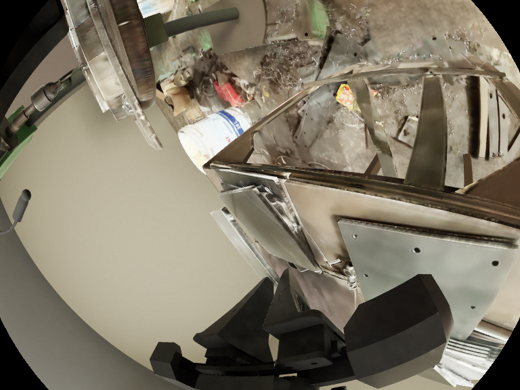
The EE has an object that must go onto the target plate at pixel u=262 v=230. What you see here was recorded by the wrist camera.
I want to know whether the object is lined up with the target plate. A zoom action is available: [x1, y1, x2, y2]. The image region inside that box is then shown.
[150, 70, 430, 350]
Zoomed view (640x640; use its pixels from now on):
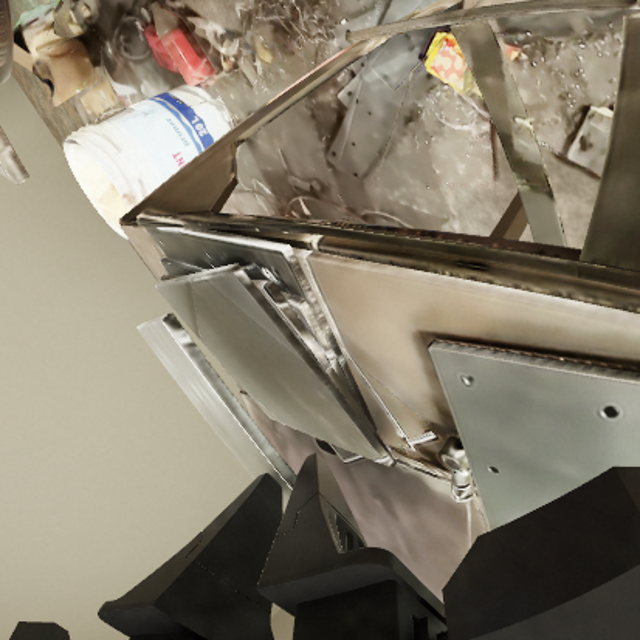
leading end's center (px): (235, 430)
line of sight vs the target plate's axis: 75.3°
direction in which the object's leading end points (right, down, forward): [0.76, -0.57, 0.32]
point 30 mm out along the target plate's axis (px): (217, 406)
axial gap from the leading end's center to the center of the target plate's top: 37 mm
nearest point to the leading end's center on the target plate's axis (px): (209, 415)
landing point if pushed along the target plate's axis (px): (288, 374)

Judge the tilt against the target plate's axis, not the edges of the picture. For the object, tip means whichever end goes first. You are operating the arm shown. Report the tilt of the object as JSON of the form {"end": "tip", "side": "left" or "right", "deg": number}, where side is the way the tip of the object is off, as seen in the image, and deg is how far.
{"end": "tip", "side": "right", "deg": 6.8}

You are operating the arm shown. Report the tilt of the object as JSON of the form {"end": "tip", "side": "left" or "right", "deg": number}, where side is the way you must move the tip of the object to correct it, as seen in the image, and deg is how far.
{"end": "tip", "side": "left", "deg": 6.8}

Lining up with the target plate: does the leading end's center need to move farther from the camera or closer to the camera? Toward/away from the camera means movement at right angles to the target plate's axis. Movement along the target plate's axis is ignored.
farther

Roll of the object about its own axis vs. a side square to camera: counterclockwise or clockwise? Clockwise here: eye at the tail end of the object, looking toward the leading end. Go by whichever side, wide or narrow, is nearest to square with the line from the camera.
clockwise

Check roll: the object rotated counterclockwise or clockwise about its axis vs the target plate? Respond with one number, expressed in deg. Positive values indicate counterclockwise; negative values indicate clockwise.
7.4

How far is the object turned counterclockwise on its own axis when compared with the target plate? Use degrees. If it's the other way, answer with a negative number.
7.4

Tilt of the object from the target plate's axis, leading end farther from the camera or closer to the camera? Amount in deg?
1.9° closer

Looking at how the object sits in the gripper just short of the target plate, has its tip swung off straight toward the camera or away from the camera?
Its tip has swung 1.9° toward the camera.
